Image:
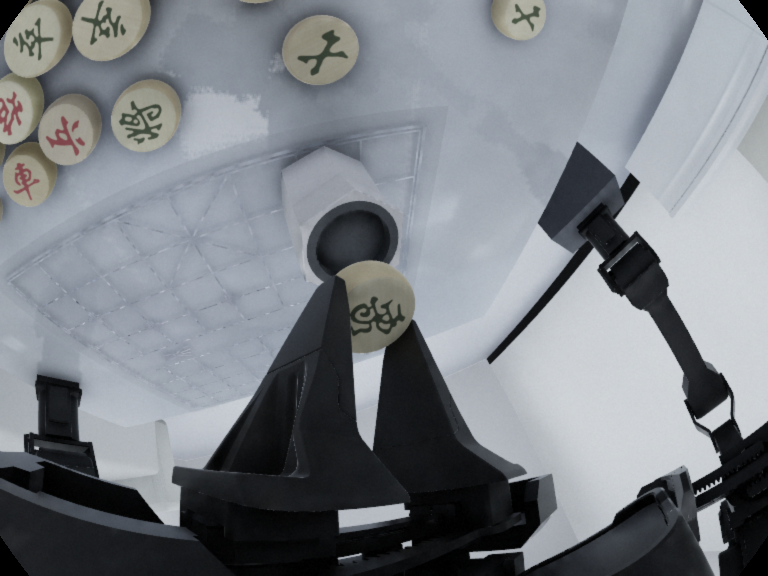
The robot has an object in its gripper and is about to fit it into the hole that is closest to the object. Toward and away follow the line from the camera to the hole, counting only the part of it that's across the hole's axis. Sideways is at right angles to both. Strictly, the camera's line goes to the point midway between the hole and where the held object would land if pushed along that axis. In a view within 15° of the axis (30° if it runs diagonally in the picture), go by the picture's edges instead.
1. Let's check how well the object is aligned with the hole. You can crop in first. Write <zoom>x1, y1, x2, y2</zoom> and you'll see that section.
<zoom>200, 170, 410, 380</zoom>
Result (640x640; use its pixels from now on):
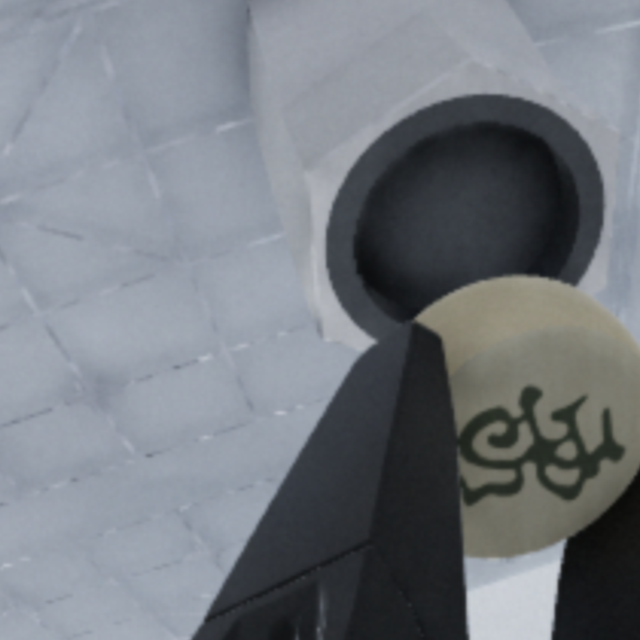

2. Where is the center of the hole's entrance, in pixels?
(470, 234)

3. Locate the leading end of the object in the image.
(492, 394)

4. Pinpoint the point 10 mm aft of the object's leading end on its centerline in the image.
(524, 436)

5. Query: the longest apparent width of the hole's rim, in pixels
237 px

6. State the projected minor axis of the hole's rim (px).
198 px

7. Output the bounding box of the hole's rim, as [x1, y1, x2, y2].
[355, 122, 579, 335]

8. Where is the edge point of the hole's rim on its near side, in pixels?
(415, 143)

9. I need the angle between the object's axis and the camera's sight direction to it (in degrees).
40°

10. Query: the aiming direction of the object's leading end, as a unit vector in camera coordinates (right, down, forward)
[-0.43, -0.49, 0.76]

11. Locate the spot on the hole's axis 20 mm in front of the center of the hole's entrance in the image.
(515, 296)

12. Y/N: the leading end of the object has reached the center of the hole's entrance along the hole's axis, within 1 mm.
No

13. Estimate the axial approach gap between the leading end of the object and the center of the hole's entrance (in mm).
36.1 mm

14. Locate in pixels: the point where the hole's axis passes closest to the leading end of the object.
(558, 358)

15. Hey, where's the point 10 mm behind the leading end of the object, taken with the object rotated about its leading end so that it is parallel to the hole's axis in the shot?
(520, 441)

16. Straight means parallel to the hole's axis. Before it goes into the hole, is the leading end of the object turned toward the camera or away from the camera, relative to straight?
away

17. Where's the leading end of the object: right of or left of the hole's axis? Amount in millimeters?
Left, 9.8 mm

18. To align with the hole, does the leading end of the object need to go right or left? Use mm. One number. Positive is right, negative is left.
9.8

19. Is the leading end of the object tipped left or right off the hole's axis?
Left

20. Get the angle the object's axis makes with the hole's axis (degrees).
5°
